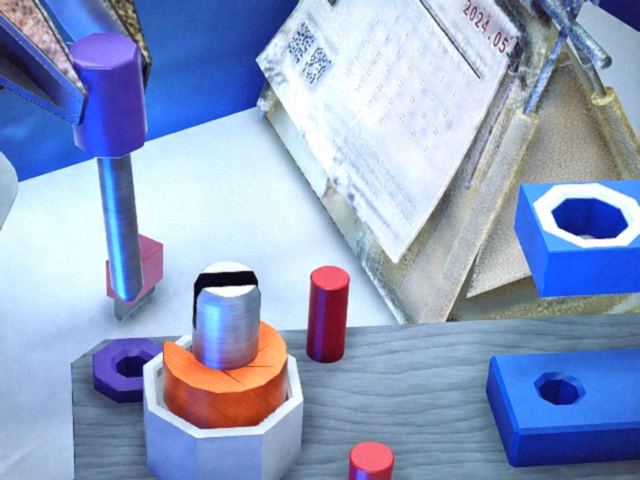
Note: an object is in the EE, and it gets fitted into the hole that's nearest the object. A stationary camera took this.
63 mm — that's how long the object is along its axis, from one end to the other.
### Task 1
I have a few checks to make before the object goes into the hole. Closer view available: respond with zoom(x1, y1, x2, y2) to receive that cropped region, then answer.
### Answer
zoom(20, 190, 310, 480)
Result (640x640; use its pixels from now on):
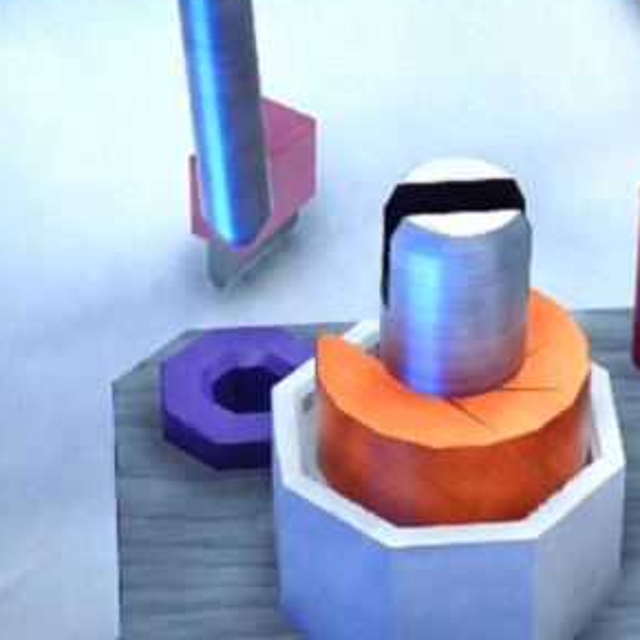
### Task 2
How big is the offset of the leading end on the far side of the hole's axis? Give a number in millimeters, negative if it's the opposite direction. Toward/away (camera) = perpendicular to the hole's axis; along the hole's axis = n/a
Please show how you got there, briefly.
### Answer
Leading end at [240, 235], hole at [248, 381]
Gap along the axis ≈ 21.1 mm
Pushed straight in, it lands at [244, 397]
Its miss has a component of 15.2 px nearer to the camera
Scale that way ≈ 6.36 px/mm
Offset = 15.2 / 6.36 = 2.4 mm
=> -2.4
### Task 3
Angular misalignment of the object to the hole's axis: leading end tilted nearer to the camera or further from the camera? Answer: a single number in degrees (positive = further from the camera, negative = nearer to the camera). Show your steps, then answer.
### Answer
Leading end at [240, 235]
20 mm back along its center line: [222, 75]
If it were straight, that would be at [236, 72]
The difference has a component of 2.4 px nearer to the camera
At about 6.11 px/mm, that's 2.4 / 6.11 = 0.4 mm
Its top leans asin(0.4 / 20) = 1° that way, so its leading end points further from the camera
=> 1
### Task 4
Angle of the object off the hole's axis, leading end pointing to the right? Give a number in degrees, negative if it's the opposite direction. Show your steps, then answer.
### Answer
Leading end at [240, 235]
20 mm back along its center line: [222, 75]
If it were straight, that would be at [236, 72]
The difference has a component of 14.0 px to the left
At about 10.49 px/mm, that's 14.0 / 10.49 = 1.3 mm
Its top leans asin(1.3 / 20) = 4° that way, so its leading end points to the right
=> 4
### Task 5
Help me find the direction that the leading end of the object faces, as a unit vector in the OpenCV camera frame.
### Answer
[0.02, 0.79, 0.61]
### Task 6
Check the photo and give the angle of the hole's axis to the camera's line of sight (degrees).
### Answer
49
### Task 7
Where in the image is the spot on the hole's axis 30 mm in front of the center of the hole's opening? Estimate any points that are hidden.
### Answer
[244, 149]
